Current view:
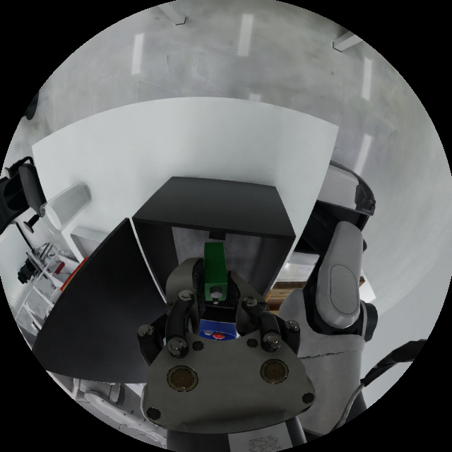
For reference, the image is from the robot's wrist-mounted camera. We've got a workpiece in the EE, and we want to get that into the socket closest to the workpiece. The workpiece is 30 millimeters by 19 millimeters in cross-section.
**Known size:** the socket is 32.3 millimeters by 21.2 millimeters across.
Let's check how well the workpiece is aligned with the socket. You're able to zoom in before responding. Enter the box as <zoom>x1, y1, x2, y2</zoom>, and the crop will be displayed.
<zoom>160, 190, 280, 310</zoom>
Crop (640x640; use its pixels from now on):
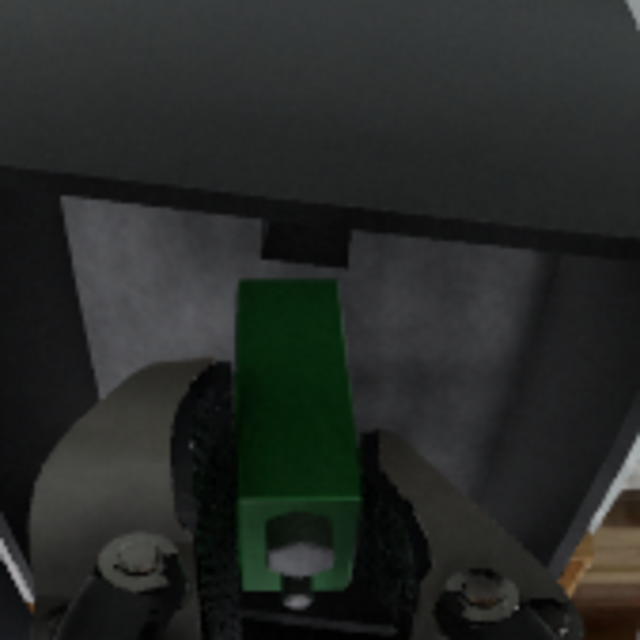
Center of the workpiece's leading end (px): (285, 331)
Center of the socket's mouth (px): (306, 212)
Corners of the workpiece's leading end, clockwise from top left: (236, 274), (339, 275), (329, 381), (238, 381)
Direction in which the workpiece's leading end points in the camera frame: [-0.09, -0.58, 0.81]
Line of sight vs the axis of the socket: 39°
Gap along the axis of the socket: 35.8 mm
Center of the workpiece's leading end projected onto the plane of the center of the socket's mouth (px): (309, 218)
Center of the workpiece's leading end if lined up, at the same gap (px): (283, 325)
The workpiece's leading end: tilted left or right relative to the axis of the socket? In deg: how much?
Left, 10°
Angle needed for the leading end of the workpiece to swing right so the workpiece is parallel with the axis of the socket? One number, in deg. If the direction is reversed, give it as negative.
10
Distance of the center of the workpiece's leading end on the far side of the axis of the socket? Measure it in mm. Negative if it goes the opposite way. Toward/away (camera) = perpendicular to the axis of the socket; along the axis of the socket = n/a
1.7
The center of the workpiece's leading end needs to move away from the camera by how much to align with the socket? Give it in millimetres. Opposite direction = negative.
-1.7
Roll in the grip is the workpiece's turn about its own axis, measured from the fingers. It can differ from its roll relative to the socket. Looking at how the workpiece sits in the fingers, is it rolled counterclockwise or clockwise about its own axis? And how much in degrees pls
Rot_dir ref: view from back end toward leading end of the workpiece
0°
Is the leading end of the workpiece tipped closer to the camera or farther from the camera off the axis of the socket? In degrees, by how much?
Farther, 3°
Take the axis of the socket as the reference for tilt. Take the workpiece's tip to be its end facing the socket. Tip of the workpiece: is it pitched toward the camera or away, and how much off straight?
Away, 3°
